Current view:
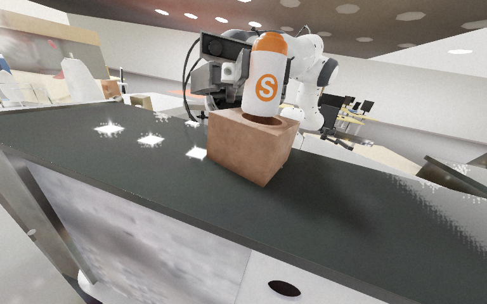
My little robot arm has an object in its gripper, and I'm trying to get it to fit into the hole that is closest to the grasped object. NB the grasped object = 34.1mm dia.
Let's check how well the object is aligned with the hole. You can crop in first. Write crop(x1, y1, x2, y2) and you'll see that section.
crop(180, 0, 350, 170)
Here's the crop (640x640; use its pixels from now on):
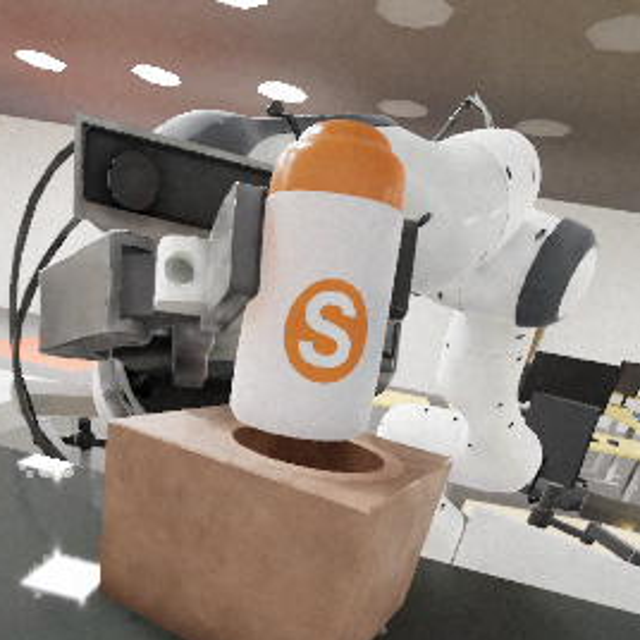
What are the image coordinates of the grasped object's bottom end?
(296, 427)
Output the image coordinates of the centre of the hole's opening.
(308, 446)
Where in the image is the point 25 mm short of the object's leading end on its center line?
(315, 318)
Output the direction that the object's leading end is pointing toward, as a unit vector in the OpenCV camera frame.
[-0.13, 0.90, 0.42]
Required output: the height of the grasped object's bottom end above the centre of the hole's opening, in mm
3.3
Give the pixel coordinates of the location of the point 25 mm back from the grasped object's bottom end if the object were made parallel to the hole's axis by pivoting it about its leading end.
(319, 318)
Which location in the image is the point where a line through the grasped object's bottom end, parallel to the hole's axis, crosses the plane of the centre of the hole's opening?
(293, 440)
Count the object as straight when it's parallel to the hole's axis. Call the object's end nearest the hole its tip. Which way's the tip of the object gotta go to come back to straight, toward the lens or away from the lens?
Away
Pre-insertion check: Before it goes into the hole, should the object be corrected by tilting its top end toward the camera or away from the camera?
Its top end should be tilted 2° toward the camera.
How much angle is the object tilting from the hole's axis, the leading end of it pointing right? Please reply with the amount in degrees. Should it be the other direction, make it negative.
2
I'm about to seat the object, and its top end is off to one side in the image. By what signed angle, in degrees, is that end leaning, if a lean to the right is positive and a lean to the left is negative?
-2°
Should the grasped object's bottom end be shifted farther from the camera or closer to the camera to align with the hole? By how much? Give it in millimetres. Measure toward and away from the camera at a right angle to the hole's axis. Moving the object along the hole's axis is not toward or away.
Unclear from this view: somewhere between 9.0 mm closer and 2.0 mm farther. A closer look or another angle would help.
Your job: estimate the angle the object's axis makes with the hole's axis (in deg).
3
